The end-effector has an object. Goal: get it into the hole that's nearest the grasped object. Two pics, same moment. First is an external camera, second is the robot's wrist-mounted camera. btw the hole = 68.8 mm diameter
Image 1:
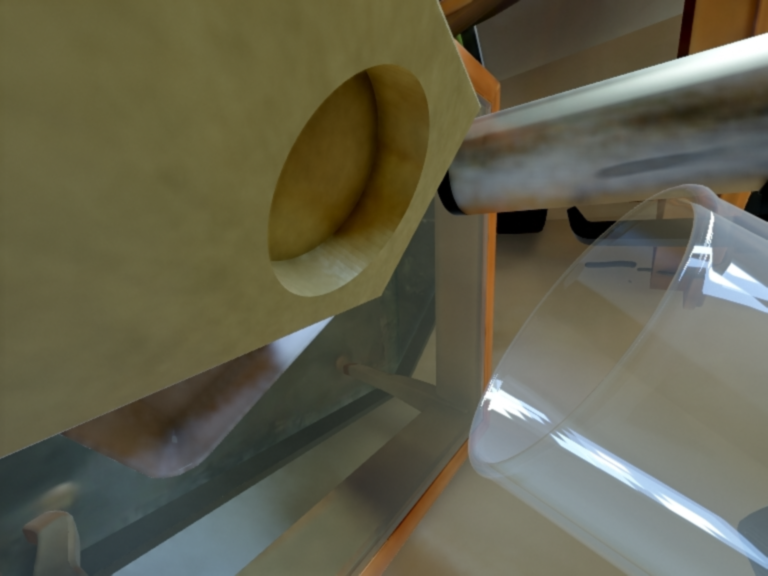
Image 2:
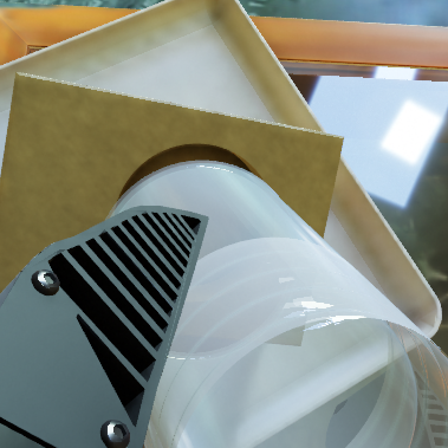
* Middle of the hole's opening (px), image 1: (363, 202)
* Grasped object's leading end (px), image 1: (551, 328)
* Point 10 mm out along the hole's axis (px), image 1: (389, 218)
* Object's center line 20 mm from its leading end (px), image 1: (645, 385)
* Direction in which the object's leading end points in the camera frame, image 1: [-0.79, -0.54, 0.28]
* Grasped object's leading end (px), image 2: (200, 261)
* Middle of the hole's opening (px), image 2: (196, 224)
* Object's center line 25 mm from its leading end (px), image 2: (213, 283)
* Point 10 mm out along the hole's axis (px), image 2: (199, 229)
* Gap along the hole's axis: 60 mm
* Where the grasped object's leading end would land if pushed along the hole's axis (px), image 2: (180, 224)
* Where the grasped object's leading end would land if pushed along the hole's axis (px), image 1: (350, 203)

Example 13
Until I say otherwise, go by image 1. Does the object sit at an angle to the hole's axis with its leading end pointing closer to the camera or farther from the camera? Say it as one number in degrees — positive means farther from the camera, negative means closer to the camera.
-1

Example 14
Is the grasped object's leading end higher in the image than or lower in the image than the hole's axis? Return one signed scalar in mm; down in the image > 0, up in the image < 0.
2

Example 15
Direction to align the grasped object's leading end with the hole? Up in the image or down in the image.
Up

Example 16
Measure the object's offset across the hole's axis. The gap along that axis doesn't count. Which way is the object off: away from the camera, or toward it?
toward

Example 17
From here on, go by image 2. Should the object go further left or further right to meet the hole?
right

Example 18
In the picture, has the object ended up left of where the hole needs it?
Yes

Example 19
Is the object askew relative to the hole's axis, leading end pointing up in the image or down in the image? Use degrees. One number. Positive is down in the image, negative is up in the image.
0

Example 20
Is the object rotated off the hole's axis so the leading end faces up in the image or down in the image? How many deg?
0 deg
